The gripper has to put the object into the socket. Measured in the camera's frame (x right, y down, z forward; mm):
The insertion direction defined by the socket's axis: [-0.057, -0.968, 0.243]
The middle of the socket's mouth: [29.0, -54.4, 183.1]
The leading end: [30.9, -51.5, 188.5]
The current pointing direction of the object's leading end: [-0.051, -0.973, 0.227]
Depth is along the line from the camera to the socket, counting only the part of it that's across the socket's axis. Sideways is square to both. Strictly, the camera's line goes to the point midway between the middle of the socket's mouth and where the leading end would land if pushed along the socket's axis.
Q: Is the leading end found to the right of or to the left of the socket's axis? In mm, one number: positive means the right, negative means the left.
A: 1

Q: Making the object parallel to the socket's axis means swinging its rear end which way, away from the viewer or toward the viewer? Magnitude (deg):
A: Toward, 1 deg

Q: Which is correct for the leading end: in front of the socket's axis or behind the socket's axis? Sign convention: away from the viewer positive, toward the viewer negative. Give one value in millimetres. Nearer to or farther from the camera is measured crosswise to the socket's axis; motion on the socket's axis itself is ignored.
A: 6

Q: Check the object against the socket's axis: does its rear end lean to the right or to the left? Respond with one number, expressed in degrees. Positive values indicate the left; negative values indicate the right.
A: 1
